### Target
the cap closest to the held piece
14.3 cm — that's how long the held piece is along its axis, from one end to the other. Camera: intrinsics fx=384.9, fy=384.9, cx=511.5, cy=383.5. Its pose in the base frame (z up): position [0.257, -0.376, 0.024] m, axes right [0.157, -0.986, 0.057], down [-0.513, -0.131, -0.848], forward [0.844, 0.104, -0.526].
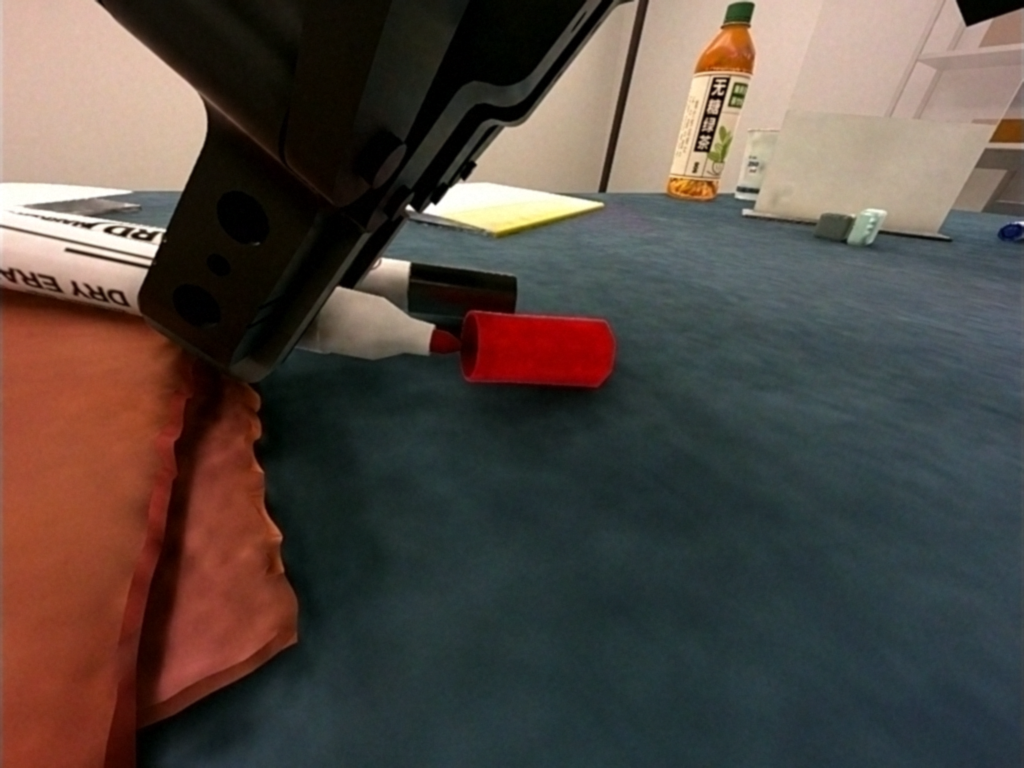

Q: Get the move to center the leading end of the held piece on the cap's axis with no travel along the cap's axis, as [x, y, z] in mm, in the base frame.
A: [0.2, 0.1, 0.2]
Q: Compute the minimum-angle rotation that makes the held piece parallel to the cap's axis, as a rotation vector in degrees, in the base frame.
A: [1, -3, 20]
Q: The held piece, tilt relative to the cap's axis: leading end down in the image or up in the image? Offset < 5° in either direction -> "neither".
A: down
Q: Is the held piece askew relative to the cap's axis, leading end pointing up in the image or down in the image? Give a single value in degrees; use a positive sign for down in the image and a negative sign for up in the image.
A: 9
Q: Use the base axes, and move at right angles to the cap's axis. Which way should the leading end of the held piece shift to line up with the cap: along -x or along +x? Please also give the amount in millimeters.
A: 0.2 mm +x
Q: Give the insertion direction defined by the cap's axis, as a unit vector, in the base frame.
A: [0.46, -0.87, -0.16]
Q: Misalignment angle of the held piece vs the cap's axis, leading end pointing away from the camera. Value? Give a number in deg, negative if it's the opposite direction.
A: -19
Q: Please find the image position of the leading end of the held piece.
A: [461, 346]
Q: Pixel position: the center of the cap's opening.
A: [468, 345]
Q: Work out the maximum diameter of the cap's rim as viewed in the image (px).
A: 63
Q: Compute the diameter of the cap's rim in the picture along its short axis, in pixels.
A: 17
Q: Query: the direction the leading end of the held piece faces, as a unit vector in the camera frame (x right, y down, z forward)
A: [0.98, 0.20, 0.08]
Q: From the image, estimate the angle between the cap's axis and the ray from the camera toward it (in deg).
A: 74
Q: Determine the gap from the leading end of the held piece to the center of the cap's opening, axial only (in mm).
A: 1.7
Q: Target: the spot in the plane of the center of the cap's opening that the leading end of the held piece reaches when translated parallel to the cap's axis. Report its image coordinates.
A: [468, 347]
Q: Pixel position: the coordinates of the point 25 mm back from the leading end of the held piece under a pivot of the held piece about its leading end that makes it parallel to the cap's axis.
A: [327, 339]
